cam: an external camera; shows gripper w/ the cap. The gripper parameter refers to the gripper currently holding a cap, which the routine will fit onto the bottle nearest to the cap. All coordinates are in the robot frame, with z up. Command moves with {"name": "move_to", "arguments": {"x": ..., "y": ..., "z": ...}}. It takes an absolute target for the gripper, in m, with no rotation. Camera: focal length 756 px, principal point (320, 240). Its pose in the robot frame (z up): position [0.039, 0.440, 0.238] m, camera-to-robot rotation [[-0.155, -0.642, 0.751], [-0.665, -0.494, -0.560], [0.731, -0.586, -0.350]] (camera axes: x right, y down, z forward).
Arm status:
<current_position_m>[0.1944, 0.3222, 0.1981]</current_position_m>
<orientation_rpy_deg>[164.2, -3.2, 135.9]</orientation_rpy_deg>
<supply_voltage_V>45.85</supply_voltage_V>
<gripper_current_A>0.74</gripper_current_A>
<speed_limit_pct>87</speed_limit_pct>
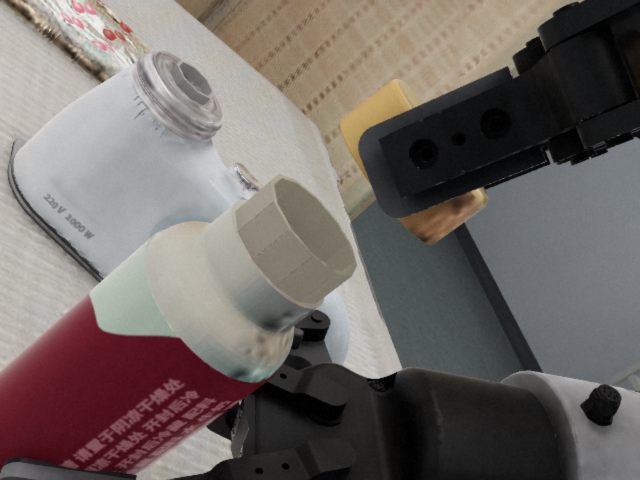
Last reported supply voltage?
45.85 V
